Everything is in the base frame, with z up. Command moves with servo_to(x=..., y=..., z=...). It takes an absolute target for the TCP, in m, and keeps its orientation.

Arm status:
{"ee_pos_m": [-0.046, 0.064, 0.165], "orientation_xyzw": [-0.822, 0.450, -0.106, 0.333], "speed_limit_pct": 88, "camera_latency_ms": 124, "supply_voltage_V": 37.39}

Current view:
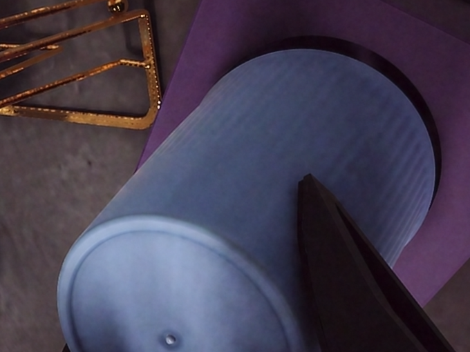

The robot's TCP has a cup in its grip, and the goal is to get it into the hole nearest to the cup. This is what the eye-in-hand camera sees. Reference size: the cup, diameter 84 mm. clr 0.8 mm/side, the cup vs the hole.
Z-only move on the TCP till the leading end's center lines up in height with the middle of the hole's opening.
servo_to(x=-0.046, y=0.064, z=0.155)

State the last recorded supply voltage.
37.39 V
